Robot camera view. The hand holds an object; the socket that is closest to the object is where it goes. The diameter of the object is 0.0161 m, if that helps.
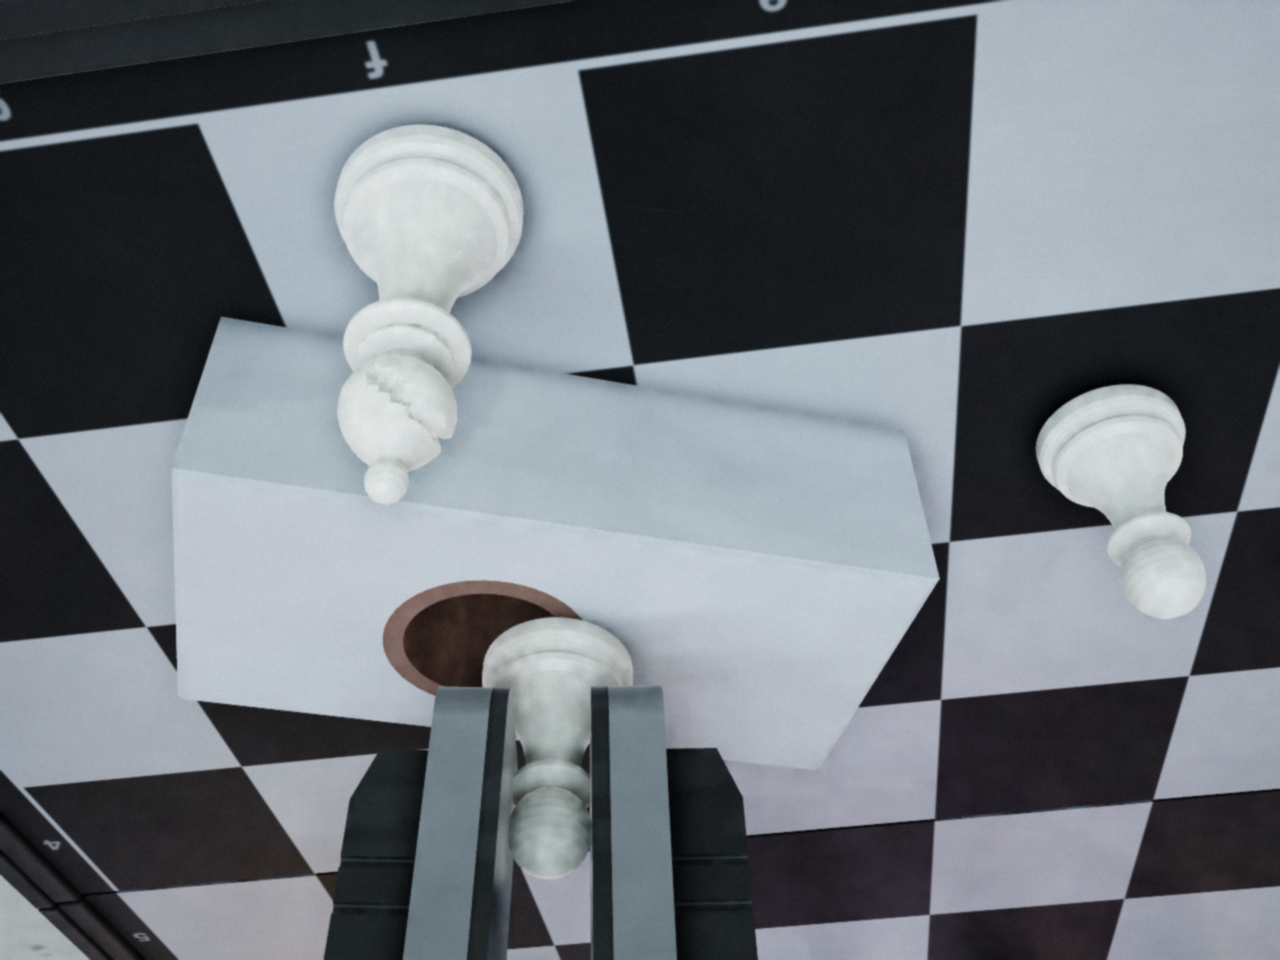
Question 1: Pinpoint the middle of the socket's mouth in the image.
(488, 646)

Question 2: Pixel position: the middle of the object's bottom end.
(558, 665)

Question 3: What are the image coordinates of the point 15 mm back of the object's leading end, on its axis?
(552, 777)

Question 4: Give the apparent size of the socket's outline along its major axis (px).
169

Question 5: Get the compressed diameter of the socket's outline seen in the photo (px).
101

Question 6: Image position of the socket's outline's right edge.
(572, 650)

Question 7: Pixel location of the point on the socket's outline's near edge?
(489, 593)

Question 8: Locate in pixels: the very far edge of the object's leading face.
(554, 713)

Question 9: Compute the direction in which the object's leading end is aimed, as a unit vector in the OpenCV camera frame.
[-0.01, -0.63, 0.77]

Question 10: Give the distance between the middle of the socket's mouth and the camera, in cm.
14.0 cm

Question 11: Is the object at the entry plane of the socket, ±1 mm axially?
Yes

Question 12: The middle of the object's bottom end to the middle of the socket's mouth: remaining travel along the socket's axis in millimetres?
1 mm

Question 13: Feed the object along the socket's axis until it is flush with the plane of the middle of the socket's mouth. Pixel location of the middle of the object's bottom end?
(558, 659)

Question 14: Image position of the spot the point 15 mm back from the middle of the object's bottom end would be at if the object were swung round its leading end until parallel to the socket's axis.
(554, 787)

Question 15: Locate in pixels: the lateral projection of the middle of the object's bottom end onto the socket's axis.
(487, 652)

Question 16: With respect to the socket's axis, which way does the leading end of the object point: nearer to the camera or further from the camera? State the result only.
Further

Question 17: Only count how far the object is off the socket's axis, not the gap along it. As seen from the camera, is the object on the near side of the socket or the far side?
far

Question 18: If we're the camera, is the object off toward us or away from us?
away from us

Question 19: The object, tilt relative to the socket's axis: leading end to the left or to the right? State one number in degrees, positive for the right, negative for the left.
1.2

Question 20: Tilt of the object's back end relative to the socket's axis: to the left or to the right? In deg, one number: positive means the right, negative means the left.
-1.2

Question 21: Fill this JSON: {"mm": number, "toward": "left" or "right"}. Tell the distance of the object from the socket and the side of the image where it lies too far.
{"mm": 8, "toward": "right"}

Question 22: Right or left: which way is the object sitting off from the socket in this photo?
right
